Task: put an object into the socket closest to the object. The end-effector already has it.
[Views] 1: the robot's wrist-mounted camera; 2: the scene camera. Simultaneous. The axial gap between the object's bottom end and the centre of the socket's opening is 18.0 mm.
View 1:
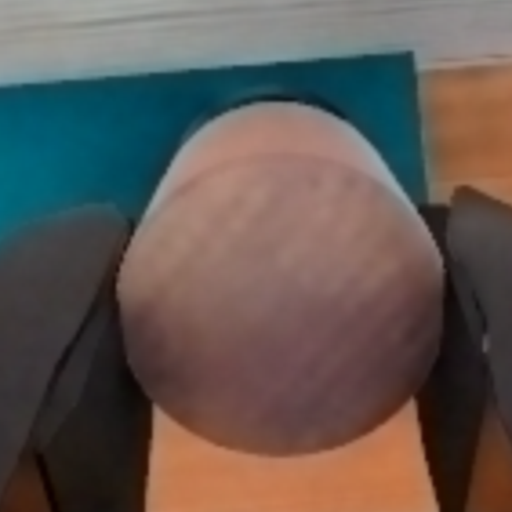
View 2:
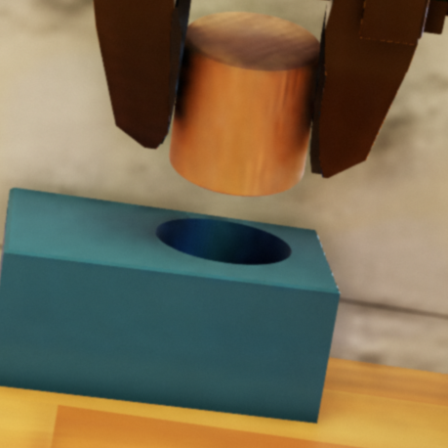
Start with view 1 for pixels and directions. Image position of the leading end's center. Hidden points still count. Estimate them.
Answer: [277, 222]

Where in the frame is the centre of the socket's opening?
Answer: [272, 192]

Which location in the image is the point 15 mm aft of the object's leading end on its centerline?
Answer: [280, 264]

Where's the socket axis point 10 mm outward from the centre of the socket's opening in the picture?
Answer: [274, 195]

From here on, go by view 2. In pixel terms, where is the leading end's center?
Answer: [236, 164]

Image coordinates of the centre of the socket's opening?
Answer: [223, 240]

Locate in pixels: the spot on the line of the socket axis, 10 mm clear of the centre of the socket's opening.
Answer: [230, 196]

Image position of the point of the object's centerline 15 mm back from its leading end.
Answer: [244, 101]

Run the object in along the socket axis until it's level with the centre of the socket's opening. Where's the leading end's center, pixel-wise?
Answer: [223, 245]

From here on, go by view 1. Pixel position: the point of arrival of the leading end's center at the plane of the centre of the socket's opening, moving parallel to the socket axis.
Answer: [273, 212]

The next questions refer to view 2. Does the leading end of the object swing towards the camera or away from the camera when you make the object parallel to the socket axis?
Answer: Towards

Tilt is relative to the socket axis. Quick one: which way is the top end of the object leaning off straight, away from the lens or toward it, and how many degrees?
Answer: Toward the lens, 12°

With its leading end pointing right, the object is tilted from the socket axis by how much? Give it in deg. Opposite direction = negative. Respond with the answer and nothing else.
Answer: 1

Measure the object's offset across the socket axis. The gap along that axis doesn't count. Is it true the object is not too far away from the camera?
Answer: Yes

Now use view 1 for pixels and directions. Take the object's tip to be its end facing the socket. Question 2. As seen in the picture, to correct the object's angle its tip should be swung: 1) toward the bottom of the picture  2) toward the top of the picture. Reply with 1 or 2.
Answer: 1
